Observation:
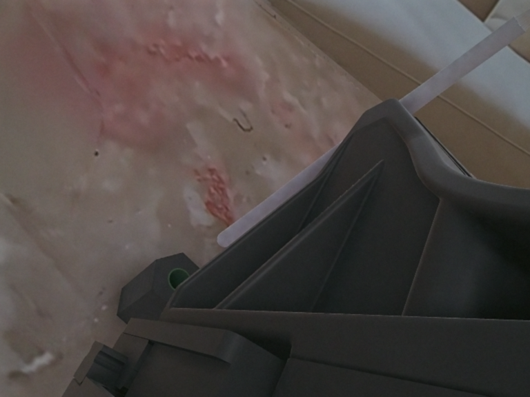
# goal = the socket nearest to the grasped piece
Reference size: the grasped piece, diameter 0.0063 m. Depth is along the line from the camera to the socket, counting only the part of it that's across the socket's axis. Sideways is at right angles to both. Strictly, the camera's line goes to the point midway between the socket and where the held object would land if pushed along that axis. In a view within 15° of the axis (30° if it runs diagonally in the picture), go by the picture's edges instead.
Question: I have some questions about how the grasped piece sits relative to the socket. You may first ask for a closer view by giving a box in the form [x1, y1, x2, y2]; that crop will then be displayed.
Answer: [140, 200, 270, 330]
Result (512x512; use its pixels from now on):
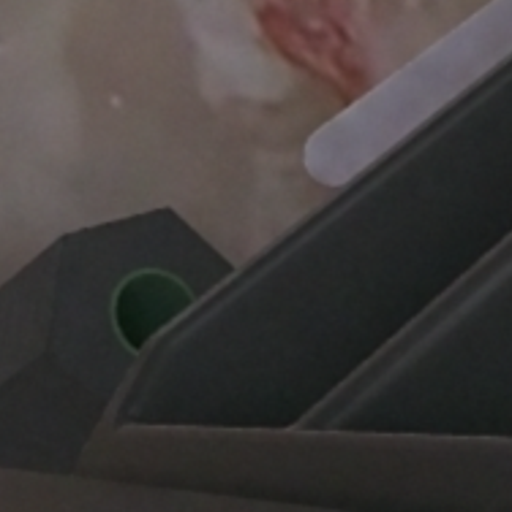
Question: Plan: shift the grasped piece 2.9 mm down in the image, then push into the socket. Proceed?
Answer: Yes. It's already straight, so go ahead.
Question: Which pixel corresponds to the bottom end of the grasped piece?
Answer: (319,166)
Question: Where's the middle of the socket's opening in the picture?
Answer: (156,315)
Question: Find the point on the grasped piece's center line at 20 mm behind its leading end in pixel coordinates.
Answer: (428,87)
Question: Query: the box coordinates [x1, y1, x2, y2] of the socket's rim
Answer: [115, 273, 196, 358]
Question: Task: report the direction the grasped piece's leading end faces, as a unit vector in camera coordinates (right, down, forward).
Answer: [-0.59, 0.44, 0.68]
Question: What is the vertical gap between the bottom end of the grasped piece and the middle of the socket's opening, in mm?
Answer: 41.6
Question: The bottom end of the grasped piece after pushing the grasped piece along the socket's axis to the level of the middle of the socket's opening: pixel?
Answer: (140,297)
